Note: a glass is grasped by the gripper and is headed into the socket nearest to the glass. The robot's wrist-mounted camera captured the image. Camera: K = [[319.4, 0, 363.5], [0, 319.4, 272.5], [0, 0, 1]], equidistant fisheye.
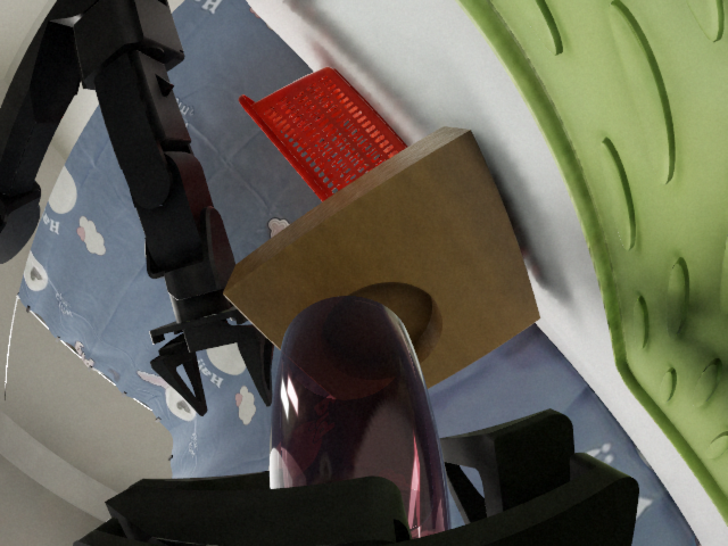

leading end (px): (346, 354)
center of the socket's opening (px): (383, 336)
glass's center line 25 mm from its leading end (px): (348, 380)
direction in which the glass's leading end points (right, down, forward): [-0.09, -0.32, 0.94]
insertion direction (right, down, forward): [-0.15, -0.46, 0.88]
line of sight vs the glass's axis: 34°
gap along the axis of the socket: 11.8 mm
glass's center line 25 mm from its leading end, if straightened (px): (351, 385)
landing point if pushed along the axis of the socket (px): (344, 342)
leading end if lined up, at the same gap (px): (387, 348)
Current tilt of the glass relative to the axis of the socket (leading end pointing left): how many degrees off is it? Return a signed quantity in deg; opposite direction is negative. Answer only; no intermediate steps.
-2
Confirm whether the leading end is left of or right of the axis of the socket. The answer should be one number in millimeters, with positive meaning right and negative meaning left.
-24.5
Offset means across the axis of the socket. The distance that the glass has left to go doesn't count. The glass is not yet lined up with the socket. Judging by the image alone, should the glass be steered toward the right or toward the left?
Toward the right
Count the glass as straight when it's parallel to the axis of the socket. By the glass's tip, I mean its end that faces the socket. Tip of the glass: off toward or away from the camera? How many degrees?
Away, 9°
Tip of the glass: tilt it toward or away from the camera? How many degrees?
Toward, 9°
